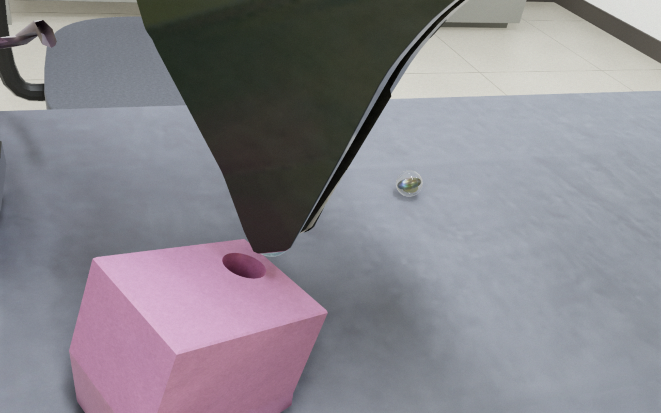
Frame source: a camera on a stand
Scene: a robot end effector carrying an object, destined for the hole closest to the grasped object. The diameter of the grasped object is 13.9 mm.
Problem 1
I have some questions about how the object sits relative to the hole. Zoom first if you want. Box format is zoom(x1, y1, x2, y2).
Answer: zoom(220, 180, 380, 340)
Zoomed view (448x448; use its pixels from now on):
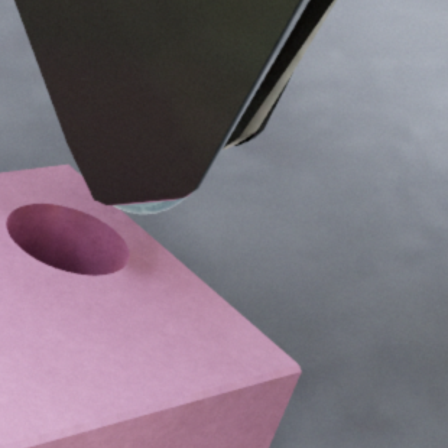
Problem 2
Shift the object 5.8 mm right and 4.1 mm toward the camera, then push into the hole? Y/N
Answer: No. That move goes the wrong way. Tilt the object's rear end 9° right and 3° toward the camera, pivoting on its leading end. Shift the object 5.8 mm left and 4.1 mm toward the camera. Then push it straight in.
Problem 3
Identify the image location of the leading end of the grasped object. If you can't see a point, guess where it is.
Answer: (133, 207)
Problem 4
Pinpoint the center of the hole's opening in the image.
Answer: (68, 238)
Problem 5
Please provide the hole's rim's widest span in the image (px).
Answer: 128
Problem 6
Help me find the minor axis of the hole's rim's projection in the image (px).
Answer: 62
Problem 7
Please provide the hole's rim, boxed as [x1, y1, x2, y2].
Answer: [6, 203, 129, 275]
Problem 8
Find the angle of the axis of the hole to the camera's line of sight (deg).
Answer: 61
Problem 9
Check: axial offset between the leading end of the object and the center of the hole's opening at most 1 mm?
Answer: No
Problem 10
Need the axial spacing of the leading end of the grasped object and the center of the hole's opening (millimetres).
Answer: 4.4
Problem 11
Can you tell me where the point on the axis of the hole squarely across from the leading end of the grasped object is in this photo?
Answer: (80, 206)
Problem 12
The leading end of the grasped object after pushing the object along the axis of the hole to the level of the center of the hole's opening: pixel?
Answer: (122, 239)
